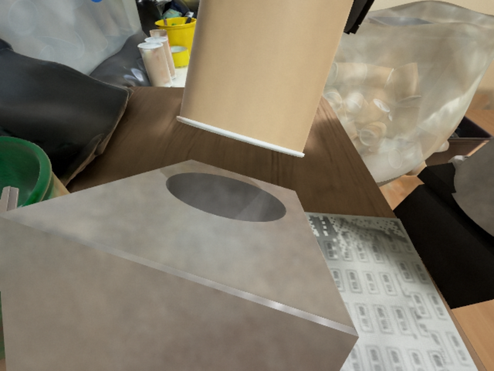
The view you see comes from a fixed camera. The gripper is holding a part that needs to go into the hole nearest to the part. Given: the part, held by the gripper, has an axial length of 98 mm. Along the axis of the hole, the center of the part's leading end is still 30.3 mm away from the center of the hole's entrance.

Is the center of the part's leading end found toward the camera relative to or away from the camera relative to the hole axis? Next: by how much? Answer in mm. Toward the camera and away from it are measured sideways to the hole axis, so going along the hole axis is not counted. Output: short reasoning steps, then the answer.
Leading end at (241, 139), hole at (229, 192)
Gap along the axis ≈ 30.3 mm
Pushed straight in, it lands at (227, 192)
Its miss has a component of 0.1 px toward the camera
Scale that way ≈ 0.56 px/mm
Offset = 0.1 / 0.56 = 0.2 mm
So: Toward, 0.2 mm

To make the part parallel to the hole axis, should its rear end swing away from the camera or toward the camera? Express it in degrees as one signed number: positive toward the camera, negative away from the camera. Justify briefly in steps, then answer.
If it were straight, the part would be seen about 87° from end-on
It's seen about 88° from end-on
Its rear end leans 88 - 87 = 1° away from the camera, so its leading end points toward the camera
So: 1
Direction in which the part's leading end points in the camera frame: [-0.28, 0.93, 0.24]
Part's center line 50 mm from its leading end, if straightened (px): (270, 31)
